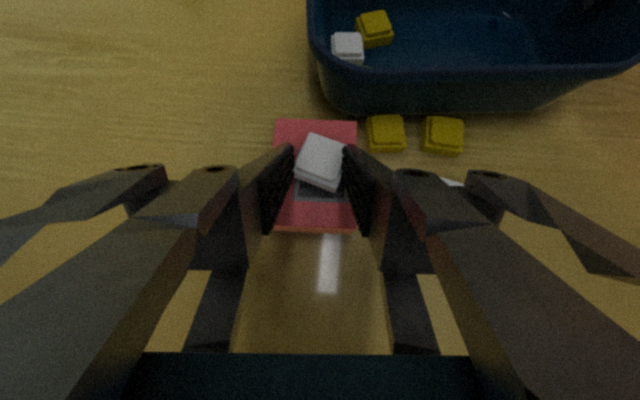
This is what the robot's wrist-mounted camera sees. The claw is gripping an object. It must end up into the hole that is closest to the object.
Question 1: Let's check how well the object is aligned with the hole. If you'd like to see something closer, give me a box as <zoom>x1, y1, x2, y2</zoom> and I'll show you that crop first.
<zoom>270, 140, 380, 250</zoom>
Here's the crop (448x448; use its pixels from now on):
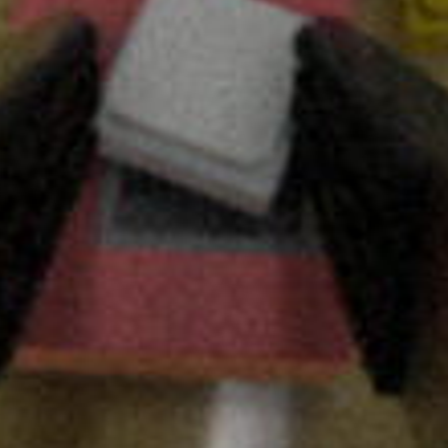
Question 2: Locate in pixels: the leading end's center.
(211, 103)
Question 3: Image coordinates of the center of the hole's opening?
(215, 143)
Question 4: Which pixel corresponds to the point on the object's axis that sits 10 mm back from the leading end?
(212, 76)
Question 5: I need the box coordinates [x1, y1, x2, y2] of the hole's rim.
[113, 53, 311, 238]
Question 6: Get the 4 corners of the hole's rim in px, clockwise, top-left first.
(127, 53), (311, 61), (308, 238), (113, 229)
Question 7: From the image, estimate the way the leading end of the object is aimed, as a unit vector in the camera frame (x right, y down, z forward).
[0.00, 0.27, 0.96]
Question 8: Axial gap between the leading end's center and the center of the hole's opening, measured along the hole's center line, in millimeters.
1.7 mm
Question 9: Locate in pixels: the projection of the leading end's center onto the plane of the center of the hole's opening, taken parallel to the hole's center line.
(211, 108)
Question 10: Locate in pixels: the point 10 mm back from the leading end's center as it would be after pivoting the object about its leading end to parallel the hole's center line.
(211, 76)
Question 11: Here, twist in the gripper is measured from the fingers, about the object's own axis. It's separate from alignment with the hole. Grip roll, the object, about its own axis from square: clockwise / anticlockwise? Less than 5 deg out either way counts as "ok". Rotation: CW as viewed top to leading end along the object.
Clockwise
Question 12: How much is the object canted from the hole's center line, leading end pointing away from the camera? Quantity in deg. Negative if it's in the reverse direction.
0
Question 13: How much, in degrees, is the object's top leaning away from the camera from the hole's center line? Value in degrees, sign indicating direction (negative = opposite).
0
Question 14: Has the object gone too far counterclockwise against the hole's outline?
No
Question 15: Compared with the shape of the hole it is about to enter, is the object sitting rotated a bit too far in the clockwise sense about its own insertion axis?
Yes
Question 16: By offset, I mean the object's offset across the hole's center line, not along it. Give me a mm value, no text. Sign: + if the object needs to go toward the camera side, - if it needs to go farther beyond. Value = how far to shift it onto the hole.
6.5
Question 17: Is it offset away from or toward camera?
Away
